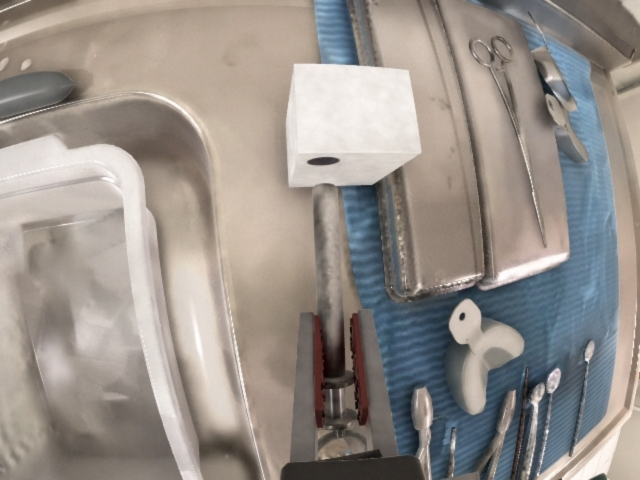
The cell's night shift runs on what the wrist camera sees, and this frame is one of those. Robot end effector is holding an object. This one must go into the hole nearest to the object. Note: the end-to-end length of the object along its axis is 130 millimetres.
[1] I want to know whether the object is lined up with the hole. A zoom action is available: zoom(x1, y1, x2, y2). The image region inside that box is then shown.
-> zoom(240, 120, 410, 290)
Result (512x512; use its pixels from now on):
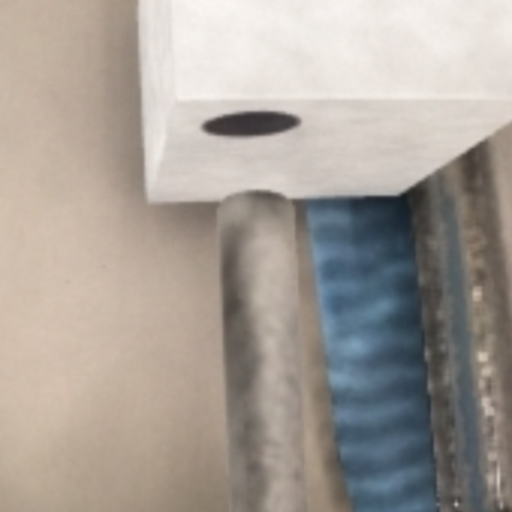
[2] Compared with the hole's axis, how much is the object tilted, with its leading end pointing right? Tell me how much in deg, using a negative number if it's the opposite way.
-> 0
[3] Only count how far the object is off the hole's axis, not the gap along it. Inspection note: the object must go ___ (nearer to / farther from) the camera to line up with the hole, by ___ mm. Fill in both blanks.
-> Nearer to, 8.2 mm
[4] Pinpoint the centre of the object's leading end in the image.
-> [254, 196]
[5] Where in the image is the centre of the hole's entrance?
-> [251, 124]
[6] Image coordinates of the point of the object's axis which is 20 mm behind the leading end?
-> [263, 346]
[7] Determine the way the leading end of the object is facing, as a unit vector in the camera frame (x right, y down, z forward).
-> [-0.06, -0.99, 0.11]
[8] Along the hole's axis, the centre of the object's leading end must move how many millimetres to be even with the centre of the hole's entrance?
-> 7.6 mm
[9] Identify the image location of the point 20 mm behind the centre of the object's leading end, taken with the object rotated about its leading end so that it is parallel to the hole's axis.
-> [264, 347]
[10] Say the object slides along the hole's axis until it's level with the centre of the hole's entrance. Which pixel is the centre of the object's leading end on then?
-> [250, 141]
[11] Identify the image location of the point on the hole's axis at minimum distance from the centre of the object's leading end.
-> [255, 183]
